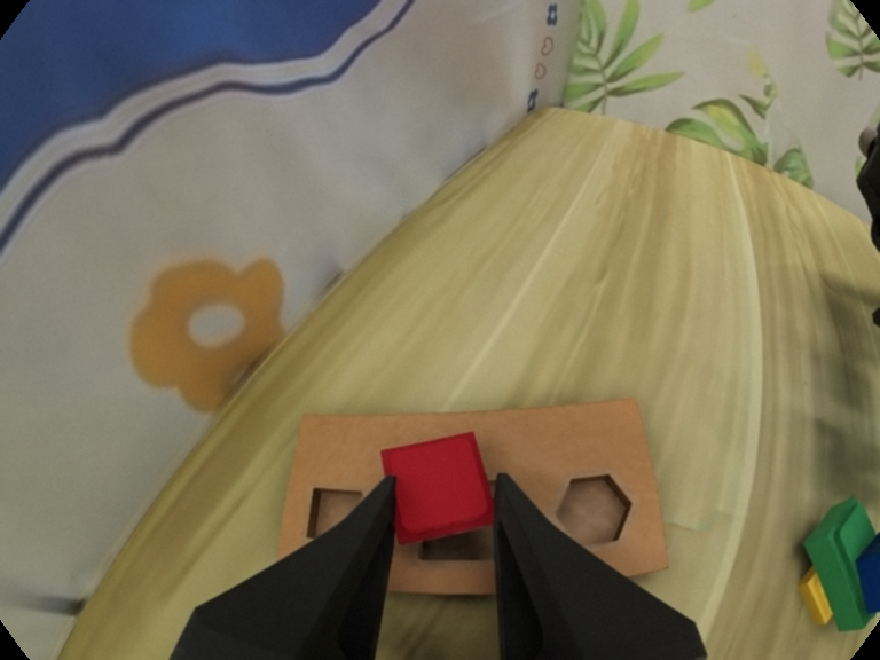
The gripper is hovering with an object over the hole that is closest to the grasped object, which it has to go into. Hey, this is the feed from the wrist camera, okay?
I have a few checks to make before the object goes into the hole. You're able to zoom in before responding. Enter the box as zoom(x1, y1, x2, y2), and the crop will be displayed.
zoom(370, 360, 600, 590)
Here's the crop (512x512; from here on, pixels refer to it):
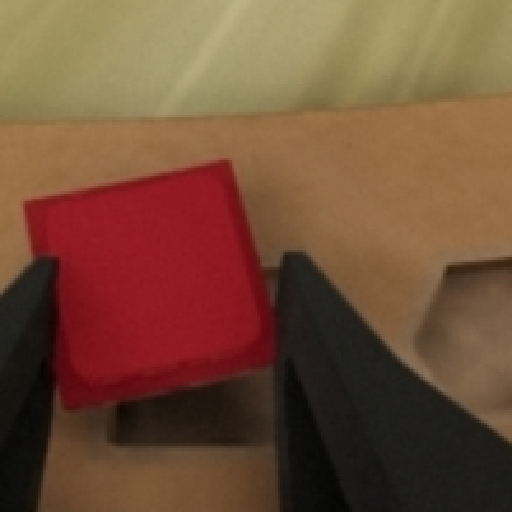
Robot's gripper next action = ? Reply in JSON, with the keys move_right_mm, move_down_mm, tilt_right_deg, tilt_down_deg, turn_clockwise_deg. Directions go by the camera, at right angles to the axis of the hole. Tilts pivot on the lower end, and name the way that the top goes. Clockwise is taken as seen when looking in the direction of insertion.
{"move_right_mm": 5.6, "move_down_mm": 6.0, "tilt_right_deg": -7, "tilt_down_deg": -3, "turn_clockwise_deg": 14}
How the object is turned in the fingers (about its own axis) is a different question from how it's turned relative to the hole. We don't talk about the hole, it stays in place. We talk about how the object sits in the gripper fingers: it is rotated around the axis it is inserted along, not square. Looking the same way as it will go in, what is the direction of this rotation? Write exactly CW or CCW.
CCW
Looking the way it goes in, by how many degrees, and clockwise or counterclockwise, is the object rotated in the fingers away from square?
It's rotated 16° counterclockwise away from square.
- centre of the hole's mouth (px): (202, 356)
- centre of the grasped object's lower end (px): (150, 293)
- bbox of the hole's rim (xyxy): [106, 266, 298, 444]
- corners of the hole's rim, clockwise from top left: (114, 271), (292, 266), (298, 442), (106, 444)
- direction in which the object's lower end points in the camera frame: [0.00, 0.59, 0.81]
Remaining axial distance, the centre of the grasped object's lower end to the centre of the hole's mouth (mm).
Hard to tell when looking along the axis: about 15 to 31 mm. A look from the side would help.
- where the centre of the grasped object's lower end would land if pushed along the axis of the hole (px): (170, 326)
